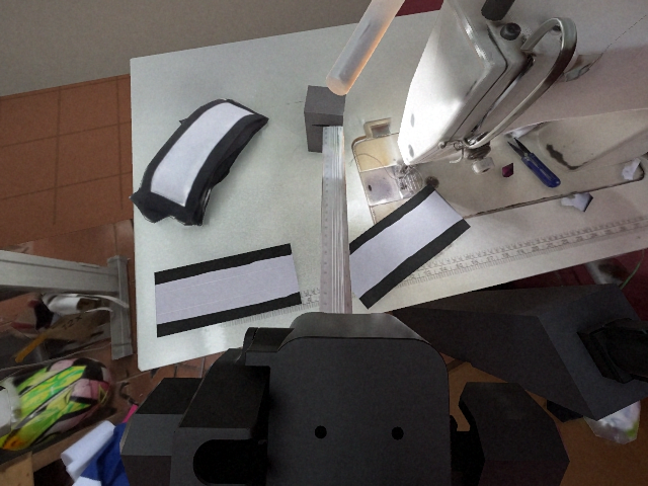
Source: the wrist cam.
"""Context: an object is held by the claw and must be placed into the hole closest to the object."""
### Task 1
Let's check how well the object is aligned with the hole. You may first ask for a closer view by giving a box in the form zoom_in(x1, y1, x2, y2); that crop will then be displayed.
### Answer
zoom_in(290, 100, 400, 210)
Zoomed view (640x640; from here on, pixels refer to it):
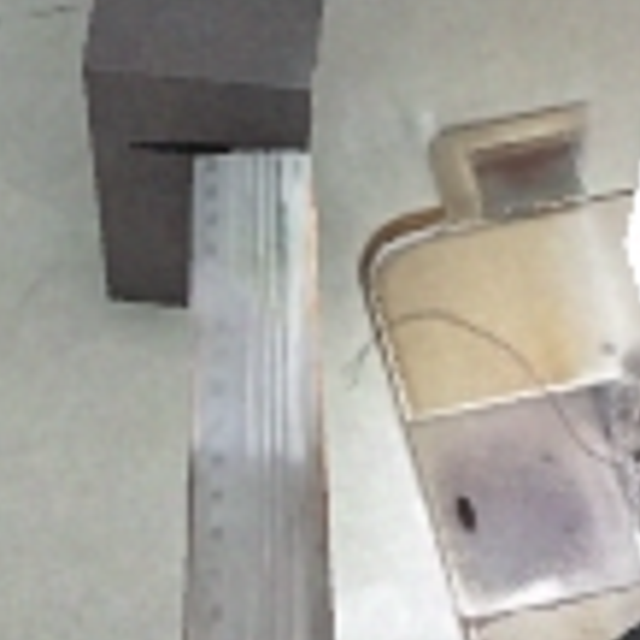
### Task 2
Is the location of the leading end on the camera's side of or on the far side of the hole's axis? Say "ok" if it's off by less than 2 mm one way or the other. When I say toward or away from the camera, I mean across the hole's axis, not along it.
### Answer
Camera's side
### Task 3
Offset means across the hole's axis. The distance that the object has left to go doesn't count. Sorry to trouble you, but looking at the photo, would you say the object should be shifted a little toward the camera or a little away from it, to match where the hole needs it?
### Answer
away
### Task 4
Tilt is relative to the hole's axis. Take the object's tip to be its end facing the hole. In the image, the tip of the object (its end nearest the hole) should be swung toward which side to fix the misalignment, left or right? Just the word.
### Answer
right
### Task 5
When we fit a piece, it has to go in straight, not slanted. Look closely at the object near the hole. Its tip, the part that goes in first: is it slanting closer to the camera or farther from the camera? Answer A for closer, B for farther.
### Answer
B
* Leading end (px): x=252, y=155
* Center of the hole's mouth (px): x=190, y=148
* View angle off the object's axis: 35°
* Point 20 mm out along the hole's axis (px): x=180, y=216
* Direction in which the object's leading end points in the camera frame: [0.01, -0.88, 0.47]
